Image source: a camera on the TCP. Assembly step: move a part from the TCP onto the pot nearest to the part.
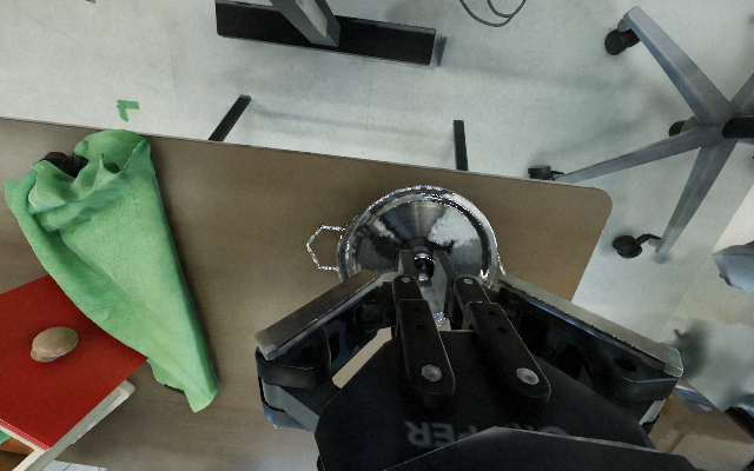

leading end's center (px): (420, 261)
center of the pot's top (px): (405, 264)
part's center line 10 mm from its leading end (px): (421, 266)
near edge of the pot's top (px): (396, 195)
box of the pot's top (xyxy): [336, 195, 477, 321]
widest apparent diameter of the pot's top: 142 px
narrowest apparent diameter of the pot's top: 126 px
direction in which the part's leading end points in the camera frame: [0.06, -0.25, 0.97]
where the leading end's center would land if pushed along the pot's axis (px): (419, 254)

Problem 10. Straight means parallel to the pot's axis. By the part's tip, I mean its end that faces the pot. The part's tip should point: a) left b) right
b

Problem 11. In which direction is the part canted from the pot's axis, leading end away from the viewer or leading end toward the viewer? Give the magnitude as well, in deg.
7° away

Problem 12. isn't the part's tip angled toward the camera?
no

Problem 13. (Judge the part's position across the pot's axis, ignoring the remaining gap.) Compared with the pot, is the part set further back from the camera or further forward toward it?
Further forward
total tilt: 7°
